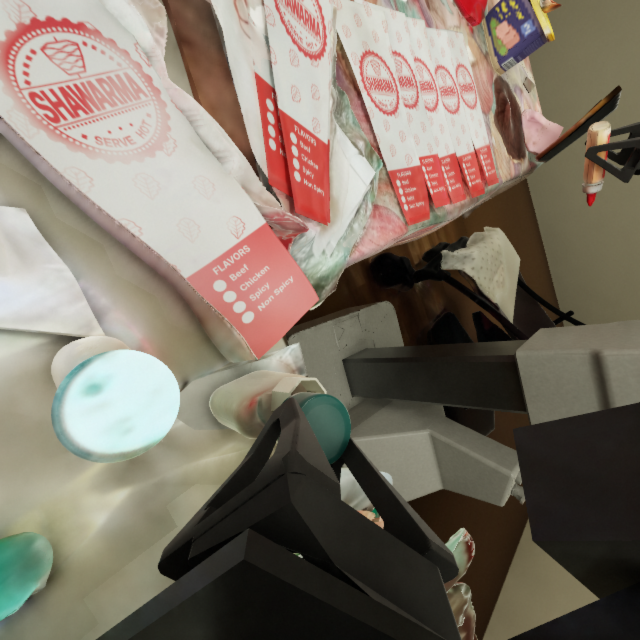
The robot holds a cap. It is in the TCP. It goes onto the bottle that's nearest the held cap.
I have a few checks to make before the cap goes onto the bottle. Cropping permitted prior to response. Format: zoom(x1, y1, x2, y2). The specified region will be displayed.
zoom(200, 340, 390, 530)
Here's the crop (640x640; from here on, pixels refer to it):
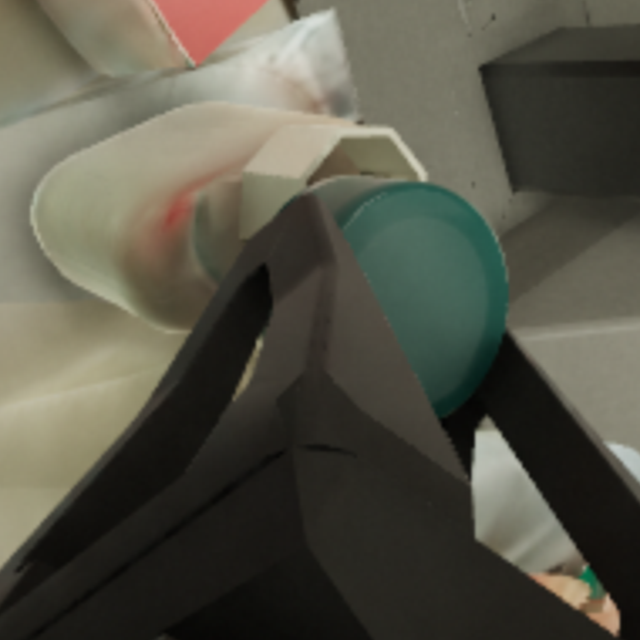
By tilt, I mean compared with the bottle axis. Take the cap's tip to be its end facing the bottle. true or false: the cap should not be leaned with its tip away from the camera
true
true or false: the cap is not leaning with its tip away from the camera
false
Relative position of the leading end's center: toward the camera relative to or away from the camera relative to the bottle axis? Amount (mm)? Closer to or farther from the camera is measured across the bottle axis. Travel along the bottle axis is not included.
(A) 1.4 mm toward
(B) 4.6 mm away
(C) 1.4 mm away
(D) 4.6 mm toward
D
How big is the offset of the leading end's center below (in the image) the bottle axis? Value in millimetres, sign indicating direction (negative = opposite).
+12.6
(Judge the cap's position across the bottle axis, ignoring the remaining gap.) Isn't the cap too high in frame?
No
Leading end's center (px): (347, 285)
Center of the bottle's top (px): (364, 209)
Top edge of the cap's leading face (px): (367, 176)
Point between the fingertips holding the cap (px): (376, 277)
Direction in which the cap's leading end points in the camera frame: [-0.52, 0.14, 0.84]
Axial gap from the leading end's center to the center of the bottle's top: 4.9 mm
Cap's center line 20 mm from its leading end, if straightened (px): (426, 303)
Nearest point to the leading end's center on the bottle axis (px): (382, 211)
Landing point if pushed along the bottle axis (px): (330, 281)
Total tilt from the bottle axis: 8.1 degrees
